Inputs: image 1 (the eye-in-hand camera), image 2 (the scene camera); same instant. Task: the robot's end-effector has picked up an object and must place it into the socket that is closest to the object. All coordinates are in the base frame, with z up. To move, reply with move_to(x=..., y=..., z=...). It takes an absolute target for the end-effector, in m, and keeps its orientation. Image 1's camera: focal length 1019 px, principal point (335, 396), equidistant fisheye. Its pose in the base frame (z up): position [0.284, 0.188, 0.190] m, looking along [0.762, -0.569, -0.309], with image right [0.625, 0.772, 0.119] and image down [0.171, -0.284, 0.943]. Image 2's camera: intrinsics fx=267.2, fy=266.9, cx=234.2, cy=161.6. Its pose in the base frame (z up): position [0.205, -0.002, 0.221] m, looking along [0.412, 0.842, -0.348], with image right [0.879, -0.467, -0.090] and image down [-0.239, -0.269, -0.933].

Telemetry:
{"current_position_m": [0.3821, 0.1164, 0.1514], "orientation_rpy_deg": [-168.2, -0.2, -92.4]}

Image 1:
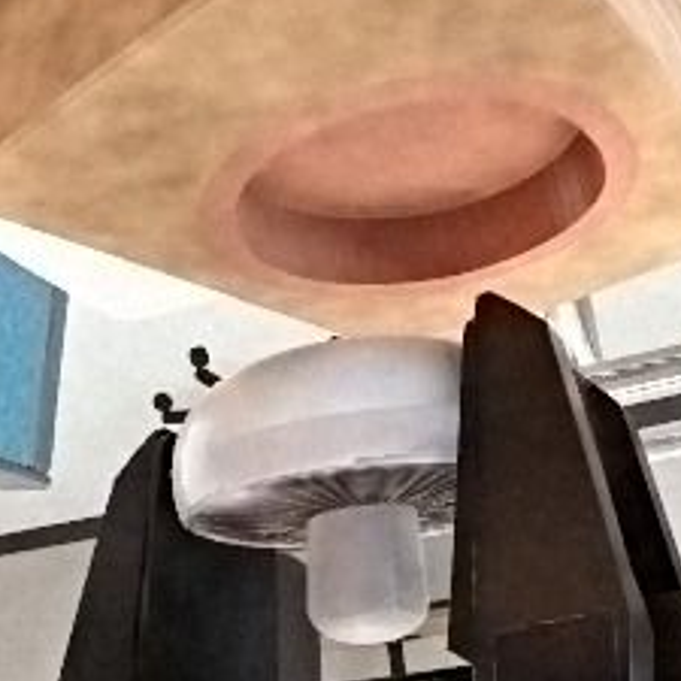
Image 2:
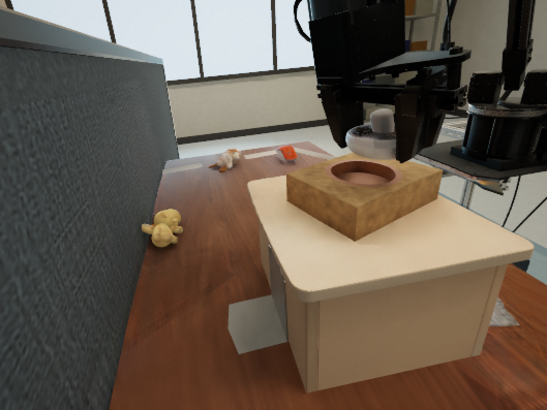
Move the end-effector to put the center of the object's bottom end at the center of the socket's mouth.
move_to(x=0.3827, y=0.1303, z=0.1319)
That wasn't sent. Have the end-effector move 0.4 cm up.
move_to(x=0.3821, y=0.1164, z=0.1554)
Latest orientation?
[-168.2, -0.2, -92.4]
